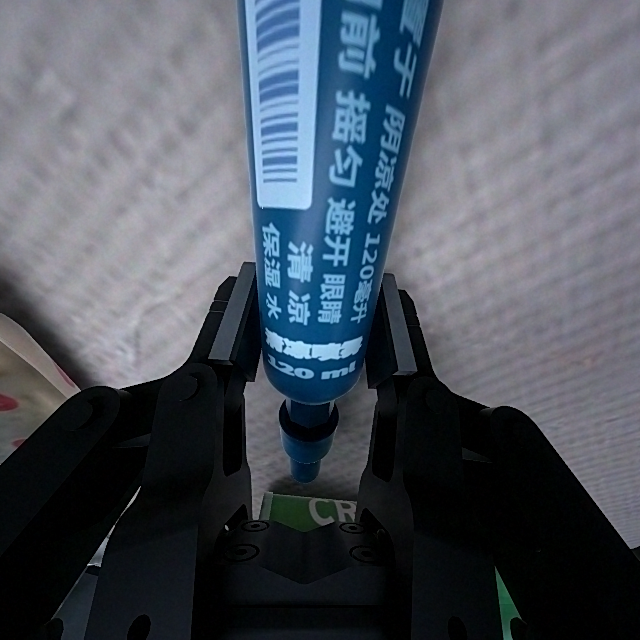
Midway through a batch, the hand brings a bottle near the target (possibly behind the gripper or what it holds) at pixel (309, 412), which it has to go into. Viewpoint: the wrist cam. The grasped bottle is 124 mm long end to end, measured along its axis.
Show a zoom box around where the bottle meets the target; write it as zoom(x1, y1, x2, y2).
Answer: zoom(170, 230, 420, 480)
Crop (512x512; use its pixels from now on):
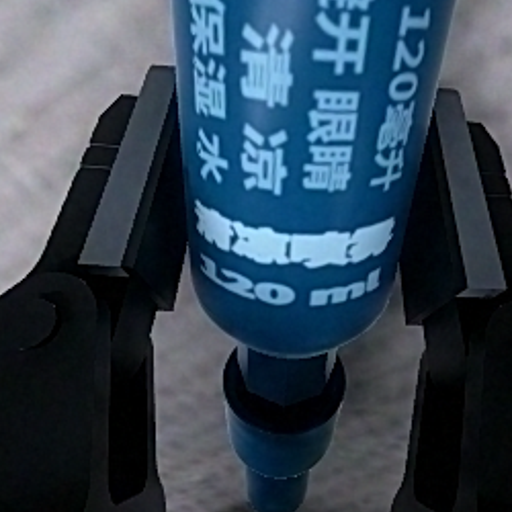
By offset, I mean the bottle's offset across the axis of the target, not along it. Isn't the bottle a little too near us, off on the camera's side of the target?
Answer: No
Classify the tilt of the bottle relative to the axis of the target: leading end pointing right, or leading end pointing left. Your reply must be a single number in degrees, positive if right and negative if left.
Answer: 0.0
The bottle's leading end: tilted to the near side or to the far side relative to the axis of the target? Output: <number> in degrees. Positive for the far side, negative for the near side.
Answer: 0.4
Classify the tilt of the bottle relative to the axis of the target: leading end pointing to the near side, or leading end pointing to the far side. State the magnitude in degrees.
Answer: 0.4° to the far side
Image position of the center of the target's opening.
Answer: [285, 372]
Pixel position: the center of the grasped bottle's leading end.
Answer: [286, 360]
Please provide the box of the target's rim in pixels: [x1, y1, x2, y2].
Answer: [233, 331, 336, 423]
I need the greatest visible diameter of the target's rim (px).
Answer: 104
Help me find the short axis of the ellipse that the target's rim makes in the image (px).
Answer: 91
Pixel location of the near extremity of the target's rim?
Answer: [281, 424]
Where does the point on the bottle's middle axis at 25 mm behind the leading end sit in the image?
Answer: [292, 275]
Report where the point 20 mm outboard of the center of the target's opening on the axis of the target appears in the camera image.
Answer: [290, 306]
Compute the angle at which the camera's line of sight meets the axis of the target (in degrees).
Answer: 38.0
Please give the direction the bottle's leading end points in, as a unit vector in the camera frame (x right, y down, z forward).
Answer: [-0.07, 0.89, 0.45]
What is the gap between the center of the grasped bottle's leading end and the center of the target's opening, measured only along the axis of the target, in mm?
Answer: 1.9
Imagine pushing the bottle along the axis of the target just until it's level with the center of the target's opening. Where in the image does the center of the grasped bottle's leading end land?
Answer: [285, 366]
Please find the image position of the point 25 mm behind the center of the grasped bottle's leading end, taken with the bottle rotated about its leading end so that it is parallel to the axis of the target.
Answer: [292, 274]
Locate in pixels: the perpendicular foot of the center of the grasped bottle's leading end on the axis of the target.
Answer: [285, 366]
